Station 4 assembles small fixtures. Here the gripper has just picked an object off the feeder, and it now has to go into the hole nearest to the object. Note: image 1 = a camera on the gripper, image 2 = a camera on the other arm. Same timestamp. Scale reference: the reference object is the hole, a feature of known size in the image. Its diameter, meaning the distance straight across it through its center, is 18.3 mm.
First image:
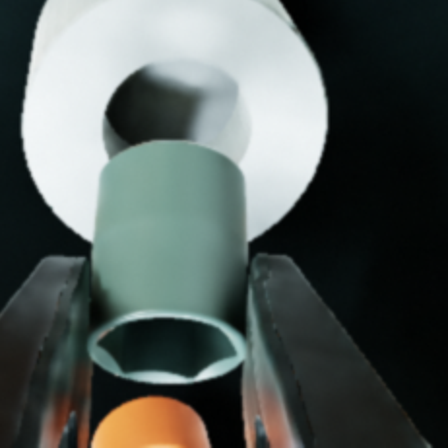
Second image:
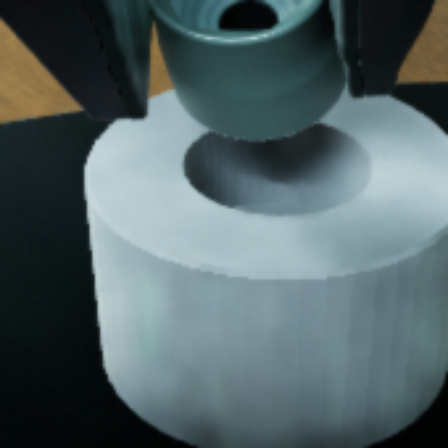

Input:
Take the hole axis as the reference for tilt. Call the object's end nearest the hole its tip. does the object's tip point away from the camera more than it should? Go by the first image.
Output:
no
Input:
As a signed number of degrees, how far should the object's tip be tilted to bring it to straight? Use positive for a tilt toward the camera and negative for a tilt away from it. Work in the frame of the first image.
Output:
-29°
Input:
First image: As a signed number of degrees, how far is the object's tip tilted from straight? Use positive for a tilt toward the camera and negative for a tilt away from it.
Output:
+29°
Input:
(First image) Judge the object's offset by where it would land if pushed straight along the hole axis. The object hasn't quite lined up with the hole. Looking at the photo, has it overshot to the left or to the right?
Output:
It has overshot to the left.
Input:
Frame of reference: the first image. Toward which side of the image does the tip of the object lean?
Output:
Right
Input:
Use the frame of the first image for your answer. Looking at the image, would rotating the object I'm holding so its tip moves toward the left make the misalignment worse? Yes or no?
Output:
No
